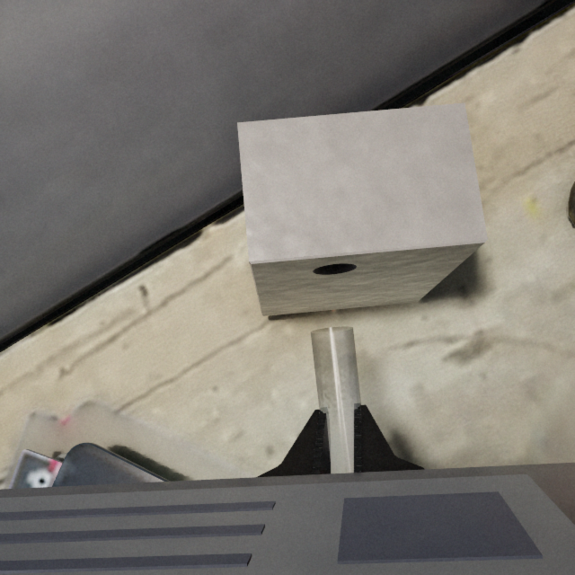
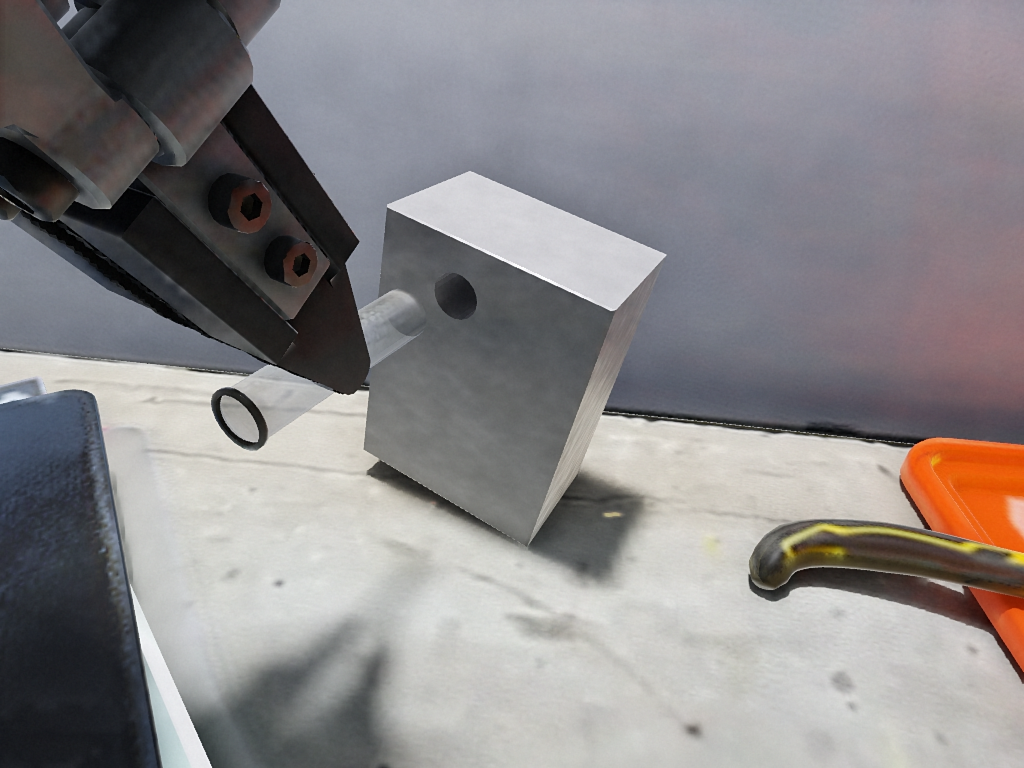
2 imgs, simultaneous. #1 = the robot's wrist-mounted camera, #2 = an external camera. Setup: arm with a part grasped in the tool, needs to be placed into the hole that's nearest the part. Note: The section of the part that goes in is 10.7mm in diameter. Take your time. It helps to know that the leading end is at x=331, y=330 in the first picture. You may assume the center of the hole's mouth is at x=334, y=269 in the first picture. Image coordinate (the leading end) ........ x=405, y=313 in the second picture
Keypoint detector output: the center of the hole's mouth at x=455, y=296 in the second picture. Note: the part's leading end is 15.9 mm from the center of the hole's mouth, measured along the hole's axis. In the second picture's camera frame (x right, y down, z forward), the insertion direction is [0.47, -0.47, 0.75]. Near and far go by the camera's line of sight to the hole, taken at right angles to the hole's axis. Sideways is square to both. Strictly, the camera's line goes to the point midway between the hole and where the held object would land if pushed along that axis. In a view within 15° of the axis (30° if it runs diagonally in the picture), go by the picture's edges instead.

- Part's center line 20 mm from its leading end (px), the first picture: x=340, y=410
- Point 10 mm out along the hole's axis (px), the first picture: x=339, y=307
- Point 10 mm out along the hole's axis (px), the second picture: x=430, y=313
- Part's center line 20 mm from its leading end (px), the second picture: x=340, y=354
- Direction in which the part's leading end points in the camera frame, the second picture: [0.47, -0.47, 0.75]
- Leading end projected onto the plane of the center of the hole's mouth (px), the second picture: x=446, y=286
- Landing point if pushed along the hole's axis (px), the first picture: x=324, y=268
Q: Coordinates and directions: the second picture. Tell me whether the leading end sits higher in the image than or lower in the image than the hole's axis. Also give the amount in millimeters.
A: 3 mm higher
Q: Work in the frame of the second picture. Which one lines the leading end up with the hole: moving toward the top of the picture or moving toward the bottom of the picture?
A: Down
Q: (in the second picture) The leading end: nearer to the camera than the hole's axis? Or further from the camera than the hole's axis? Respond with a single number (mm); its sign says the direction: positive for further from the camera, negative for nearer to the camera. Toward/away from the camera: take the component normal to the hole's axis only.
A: 1
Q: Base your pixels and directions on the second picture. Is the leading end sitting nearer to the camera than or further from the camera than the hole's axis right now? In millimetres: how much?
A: 1 mm further
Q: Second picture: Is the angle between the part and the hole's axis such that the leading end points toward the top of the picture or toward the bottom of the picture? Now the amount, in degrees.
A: 0.1 deg up
